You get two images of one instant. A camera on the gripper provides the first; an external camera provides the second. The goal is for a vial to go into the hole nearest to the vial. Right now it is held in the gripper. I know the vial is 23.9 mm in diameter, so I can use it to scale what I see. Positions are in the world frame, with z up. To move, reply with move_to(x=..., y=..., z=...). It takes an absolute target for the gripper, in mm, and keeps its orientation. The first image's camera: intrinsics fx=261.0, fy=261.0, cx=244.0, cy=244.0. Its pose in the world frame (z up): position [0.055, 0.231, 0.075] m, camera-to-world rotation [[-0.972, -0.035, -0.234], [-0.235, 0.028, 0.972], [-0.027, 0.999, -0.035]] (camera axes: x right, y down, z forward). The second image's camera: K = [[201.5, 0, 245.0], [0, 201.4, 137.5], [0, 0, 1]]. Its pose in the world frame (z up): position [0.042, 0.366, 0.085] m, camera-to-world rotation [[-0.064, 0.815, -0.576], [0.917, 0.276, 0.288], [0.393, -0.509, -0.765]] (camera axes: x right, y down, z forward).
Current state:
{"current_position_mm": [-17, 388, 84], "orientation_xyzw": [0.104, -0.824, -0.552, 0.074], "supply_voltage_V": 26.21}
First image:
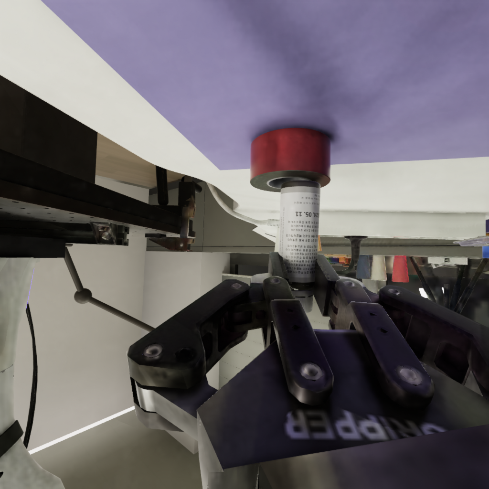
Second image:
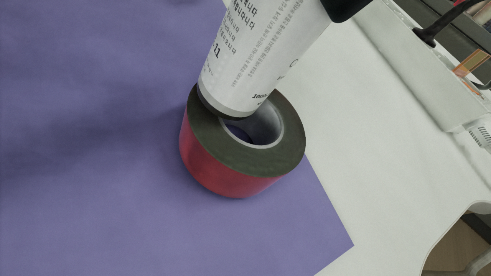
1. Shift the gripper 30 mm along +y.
move_to(x=-17, y=418, z=84)

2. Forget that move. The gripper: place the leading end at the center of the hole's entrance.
move_to(x=-15, y=401, z=81)
